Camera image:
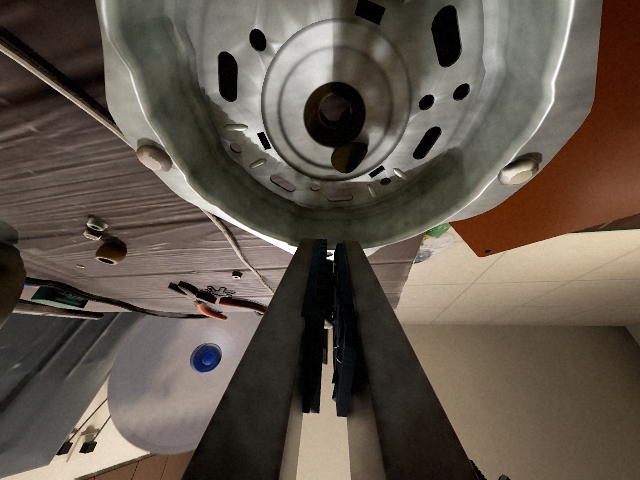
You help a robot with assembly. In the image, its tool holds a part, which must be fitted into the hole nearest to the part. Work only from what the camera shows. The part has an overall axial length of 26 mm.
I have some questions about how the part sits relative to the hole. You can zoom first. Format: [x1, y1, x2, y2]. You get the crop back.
[260, 200, 370, 310]
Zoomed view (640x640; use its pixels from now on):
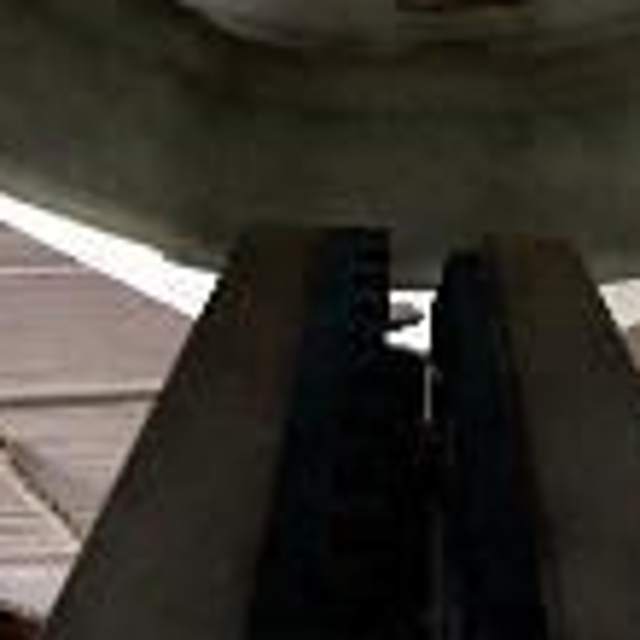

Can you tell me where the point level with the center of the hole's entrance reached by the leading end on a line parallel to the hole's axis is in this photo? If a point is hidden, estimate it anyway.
(400, 295)

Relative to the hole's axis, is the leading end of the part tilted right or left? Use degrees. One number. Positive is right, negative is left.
1

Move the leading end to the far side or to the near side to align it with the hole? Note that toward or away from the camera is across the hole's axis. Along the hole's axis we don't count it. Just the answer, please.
far side

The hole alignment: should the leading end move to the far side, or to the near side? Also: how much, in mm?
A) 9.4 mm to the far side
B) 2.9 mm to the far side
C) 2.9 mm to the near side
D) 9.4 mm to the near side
B

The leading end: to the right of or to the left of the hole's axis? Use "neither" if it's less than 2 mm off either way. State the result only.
neither

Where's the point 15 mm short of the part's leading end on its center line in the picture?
(390, 558)

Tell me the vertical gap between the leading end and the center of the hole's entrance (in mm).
4.7 mm

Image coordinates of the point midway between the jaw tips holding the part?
(398, 407)

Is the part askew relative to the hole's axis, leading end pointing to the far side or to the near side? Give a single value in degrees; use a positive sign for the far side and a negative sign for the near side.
-2

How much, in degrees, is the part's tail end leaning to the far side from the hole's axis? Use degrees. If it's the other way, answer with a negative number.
2

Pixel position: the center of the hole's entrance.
(393, 315)

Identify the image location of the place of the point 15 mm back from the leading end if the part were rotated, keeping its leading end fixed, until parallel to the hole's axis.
(393, 556)

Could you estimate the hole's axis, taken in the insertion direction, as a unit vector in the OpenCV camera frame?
[0.05, -0.83, 0.56]

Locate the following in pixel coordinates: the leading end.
(399, 351)

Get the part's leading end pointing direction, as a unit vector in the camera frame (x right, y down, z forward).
[0.06, -0.85, 0.53]
